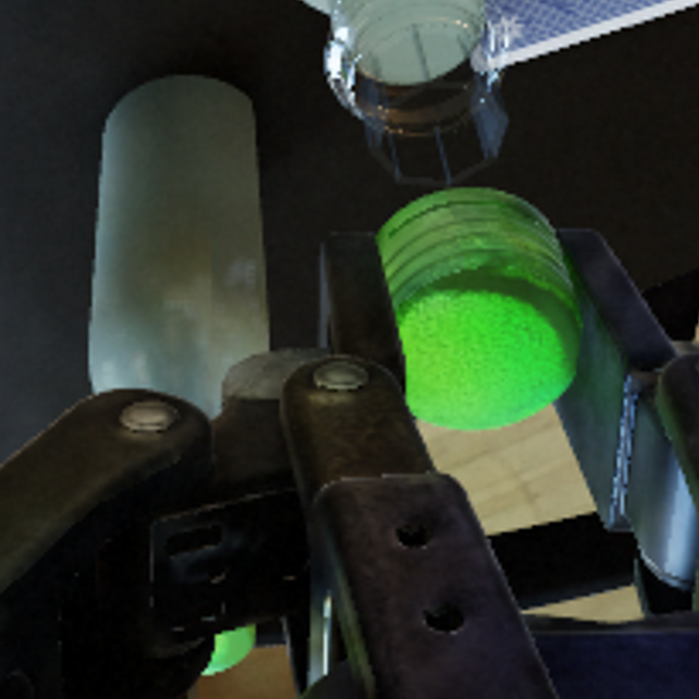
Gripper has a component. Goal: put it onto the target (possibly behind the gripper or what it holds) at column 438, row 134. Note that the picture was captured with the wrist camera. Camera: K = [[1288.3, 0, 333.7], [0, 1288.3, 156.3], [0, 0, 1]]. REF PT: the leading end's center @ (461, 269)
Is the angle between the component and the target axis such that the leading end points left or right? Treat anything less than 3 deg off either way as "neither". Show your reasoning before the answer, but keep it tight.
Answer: Leading end at (461, 269)
10 mm back along its center line: (473, 316)
If it were straight, that would be at (475, 324)
The difference has a component of 0.1 px left
At about 8.09 px/mm, that's 0.1 / 8.09 = 0.0 mm
Its back end leans asin(0.0 / 10) = 0° that way
Answer: neither

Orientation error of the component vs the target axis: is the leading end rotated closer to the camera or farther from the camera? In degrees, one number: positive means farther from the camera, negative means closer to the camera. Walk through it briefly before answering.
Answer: Leading end at (461, 269)
10 mm back along its center line: (473, 316)
If it were straight, that would be at (475, 324)
The difference has a component of 7.9 px closer to the camera
At about 5.53 px/mm, that's 7.9 / 5.53 = 1.4 mm
Its back end leans asin(1.4 / 10) = 8° that way, so its leading end points farther from the camera
Answer: 8

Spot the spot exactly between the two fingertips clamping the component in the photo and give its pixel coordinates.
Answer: (457, 298)

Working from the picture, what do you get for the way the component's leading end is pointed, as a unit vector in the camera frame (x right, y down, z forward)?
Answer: [-0.06, -0.51, 0.86]

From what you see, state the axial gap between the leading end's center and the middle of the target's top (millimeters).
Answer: 26.0
